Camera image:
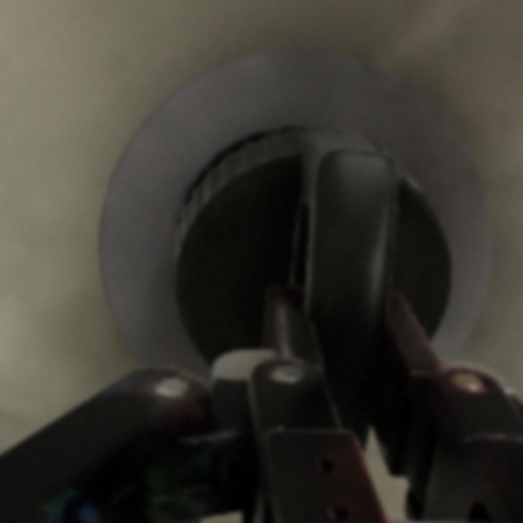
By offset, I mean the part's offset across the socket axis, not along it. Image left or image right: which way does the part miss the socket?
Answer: Image right
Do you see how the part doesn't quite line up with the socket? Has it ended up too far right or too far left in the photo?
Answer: It's ended up too far right.
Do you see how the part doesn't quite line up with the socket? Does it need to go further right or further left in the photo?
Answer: It needs to go further left.
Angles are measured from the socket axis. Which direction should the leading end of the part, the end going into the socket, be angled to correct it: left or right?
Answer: right
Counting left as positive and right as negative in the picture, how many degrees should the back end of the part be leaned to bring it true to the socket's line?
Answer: 5°
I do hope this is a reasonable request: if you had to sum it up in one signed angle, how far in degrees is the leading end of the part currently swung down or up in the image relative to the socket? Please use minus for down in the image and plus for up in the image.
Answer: +15°
